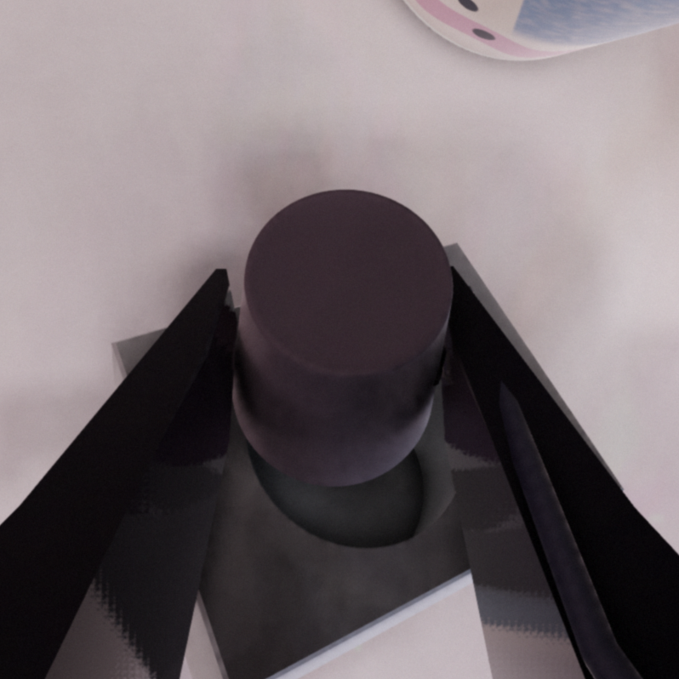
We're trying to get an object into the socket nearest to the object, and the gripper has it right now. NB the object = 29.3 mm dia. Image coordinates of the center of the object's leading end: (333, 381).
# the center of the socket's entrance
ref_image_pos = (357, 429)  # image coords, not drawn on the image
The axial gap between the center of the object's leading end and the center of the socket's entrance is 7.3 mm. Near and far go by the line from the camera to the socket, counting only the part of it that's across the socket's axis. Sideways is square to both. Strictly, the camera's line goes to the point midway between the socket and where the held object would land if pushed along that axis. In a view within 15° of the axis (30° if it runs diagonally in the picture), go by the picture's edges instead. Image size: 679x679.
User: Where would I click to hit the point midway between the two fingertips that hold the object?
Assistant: (336, 298)
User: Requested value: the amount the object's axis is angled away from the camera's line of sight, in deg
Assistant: 18.1°
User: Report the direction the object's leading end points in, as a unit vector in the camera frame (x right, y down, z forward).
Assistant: [-0.05, 0.49, 0.87]
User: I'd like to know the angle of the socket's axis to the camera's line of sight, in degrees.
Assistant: 26.7°
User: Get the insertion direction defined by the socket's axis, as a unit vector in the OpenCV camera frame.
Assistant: [-0.21, 0.61, 0.77]
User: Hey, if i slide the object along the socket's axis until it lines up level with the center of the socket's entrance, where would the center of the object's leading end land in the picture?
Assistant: (323, 402)
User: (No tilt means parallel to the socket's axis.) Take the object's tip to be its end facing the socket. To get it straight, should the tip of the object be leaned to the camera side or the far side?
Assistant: Lean it 11.9° to the camera side.
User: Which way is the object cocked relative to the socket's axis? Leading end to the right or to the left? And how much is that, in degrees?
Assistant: right, 4.1°
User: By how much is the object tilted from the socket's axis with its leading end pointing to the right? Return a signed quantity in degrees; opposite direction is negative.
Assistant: 4.1
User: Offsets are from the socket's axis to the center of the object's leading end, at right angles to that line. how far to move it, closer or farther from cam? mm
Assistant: closer, 1 mm
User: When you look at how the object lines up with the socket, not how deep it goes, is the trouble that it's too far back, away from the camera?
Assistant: Yes
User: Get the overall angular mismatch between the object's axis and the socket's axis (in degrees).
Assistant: 12.6°
